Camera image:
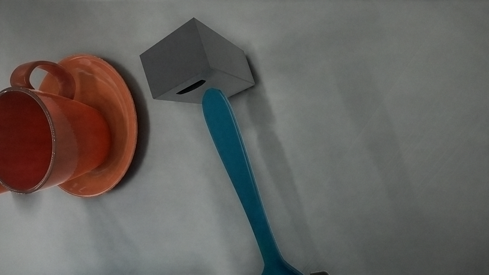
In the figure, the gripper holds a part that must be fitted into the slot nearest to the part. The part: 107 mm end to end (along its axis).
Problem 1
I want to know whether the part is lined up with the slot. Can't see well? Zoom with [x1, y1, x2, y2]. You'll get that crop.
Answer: [130, 40, 320, 230]
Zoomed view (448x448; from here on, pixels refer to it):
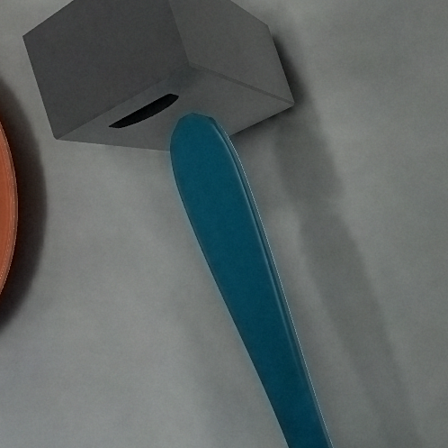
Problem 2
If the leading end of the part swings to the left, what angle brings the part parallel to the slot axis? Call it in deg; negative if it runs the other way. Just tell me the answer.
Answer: -3
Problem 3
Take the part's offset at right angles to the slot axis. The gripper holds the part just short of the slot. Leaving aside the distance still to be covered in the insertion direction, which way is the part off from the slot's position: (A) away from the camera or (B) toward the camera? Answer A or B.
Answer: B
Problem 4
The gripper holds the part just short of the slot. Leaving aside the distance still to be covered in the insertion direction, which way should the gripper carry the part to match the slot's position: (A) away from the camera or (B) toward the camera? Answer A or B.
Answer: A
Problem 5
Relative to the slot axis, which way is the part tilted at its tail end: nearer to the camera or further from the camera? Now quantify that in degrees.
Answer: 1 degree further
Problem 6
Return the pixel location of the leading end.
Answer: (187, 116)
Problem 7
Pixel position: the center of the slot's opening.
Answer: (146, 112)
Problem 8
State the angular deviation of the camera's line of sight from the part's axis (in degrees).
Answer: 73
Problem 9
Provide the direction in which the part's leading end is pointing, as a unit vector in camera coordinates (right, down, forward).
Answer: [-0.37, -0.93, 0.04]
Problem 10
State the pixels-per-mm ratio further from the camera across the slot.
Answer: 1.9
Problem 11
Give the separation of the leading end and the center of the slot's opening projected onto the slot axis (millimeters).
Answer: 4.2
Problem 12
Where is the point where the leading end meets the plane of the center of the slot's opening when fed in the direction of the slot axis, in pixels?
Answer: (180, 94)
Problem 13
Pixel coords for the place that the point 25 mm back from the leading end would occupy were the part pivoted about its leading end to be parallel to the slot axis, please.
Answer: (233, 253)
